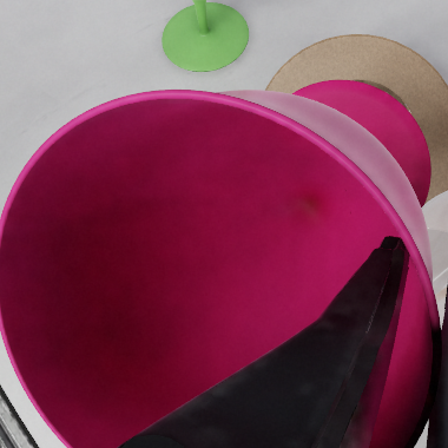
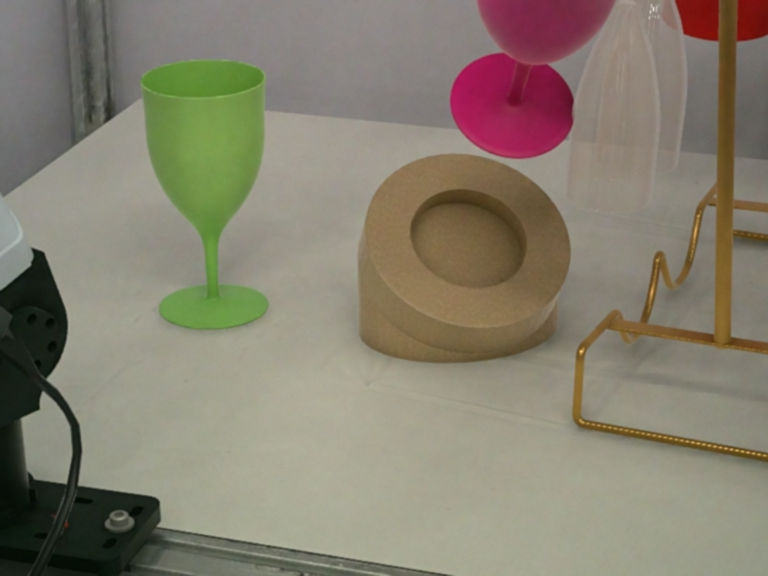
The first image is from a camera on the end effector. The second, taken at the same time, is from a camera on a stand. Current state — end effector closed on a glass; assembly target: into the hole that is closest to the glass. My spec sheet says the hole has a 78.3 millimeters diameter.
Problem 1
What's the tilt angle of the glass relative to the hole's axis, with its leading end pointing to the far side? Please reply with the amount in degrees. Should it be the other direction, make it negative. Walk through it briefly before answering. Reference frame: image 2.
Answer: If it were straight, the glass would be seen about 40° from end-on
It's seen about 35° from end-on
Its tail end leans 40 - 35 = 5° to the near side, so its leading end points to the far side
Answer: 5
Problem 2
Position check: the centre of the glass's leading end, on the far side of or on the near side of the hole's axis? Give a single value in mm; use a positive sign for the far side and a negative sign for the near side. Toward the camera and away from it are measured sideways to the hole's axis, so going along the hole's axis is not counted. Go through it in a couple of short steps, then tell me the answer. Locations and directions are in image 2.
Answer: Leading end at (512, 105), hole at (468, 237)
Gap along the axis ≈ 142.4 mm
Pushed straight in, it lands at (465, 237)
Its miss has a component of 1.1 px to the near side
Scale that way ≈ 1.23 px/mm
Offset = 1.1 / 1.23 = 0.9 mm
Answer: -0.9
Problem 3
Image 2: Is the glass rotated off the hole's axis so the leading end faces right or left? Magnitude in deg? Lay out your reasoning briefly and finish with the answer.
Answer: Leading end at (512, 105)
50 mm back along its center line: (525, 58)
If it were straight, that would be at (530, 53)
The difference has a component of 4.0 px left
At about 1.72 px/mm, that's 4.0 / 1.72 = 2.3 mm
Its tail end leans asin(2.3 / 50) = 3° that way, so its leading end points right
Answer: 3° right
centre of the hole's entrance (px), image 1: (357, 139)
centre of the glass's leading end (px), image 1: (340, 170)
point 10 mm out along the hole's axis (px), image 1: (356, 141)
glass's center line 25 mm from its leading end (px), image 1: (330, 181)
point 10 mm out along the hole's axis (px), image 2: (471, 229)
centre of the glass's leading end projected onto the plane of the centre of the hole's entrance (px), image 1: (354, 138)
